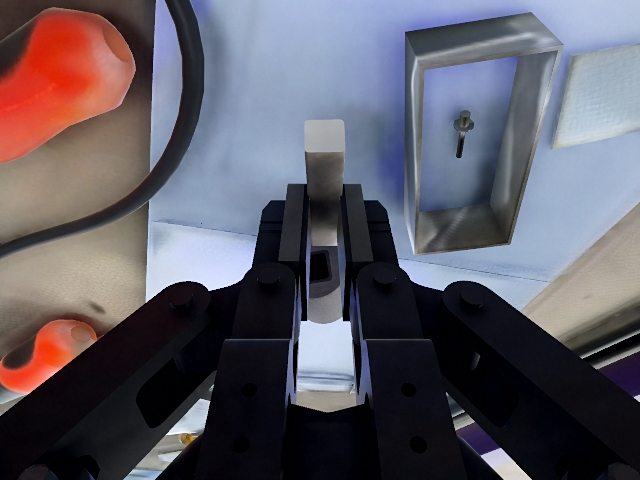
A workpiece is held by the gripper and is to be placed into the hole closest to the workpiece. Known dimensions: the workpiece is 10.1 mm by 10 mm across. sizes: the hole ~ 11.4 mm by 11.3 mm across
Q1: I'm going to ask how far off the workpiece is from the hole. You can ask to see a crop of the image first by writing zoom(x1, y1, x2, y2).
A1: zoom(260, 170, 390, 300)
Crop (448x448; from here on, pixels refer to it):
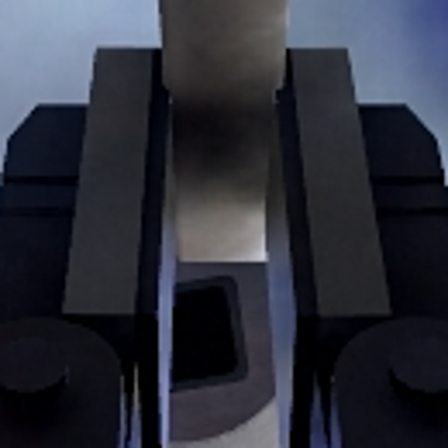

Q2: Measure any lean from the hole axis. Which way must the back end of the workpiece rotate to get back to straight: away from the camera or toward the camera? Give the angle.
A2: Away from the camera, 3°

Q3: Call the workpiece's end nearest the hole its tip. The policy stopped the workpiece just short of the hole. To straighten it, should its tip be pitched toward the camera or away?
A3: Its tip should be pitched toward the camera.

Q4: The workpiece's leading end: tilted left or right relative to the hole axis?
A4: left

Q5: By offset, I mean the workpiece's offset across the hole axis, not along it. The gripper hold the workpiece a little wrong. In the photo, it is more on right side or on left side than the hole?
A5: Right side

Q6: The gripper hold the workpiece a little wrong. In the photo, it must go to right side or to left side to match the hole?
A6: Left side

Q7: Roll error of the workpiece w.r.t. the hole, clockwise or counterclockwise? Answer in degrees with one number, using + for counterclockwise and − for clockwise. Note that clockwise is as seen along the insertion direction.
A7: -6

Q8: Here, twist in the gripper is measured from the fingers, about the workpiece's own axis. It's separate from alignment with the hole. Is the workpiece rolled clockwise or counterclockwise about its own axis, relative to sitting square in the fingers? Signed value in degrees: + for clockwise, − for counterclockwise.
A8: -1

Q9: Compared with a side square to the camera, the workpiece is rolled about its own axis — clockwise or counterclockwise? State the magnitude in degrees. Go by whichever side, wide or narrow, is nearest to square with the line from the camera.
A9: counterclockwise, 1°

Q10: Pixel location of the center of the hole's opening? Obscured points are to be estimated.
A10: [185, 335]

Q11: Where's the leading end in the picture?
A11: [223, 217]

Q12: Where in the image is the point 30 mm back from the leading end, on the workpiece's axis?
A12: [222, 62]

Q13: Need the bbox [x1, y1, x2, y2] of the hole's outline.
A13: [133, 284, 238, 386]

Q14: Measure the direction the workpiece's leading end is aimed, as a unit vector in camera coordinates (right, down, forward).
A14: [0.01, 0.43, 0.90]

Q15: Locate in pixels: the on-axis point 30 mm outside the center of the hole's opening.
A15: [143, 218]

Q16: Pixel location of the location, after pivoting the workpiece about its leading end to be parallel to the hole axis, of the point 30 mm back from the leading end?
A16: [182, 58]

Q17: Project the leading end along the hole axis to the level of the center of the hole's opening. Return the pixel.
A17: [248, 315]

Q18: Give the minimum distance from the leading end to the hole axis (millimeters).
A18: 8 mm
